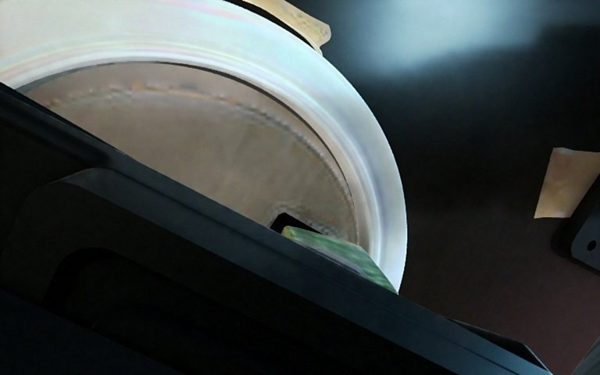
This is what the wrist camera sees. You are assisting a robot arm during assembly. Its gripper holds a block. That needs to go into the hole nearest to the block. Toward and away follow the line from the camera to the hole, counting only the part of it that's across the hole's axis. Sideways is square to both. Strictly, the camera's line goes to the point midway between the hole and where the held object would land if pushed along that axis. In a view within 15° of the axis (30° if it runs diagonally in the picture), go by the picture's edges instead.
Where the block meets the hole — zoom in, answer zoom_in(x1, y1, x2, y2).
zoom_in(150, 125, 400, 375)
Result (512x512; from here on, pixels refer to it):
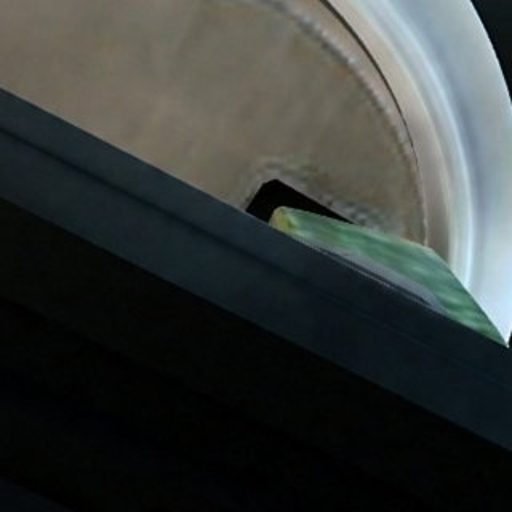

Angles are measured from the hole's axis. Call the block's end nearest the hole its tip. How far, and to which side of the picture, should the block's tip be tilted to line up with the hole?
3° to the left

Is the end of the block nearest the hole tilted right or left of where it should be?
right

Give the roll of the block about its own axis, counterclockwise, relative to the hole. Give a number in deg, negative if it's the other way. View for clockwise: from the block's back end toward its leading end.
13

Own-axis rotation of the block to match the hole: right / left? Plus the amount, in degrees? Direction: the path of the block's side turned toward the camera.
13 deg right

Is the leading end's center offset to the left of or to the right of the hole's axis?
Right

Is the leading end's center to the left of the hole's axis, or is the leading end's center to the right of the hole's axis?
Right

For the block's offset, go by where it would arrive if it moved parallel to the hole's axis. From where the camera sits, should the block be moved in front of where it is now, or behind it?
behind

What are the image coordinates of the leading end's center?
(321, 302)

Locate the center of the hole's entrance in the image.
(288, 298)

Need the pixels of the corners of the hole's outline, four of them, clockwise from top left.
(268, 174), (414, 255), (305, 408), (153, 344)

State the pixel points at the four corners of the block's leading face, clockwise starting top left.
(274, 199), (435, 245), (362, 392), (205, 360)

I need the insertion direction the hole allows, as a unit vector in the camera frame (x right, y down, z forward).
[-0.30, -0.33, 0.90]

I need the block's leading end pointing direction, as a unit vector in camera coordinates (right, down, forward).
[-0.25, -0.35, 0.90]

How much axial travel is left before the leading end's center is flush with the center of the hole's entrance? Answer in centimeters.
1.6 cm

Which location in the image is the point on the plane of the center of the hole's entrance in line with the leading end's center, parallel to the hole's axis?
(293, 258)
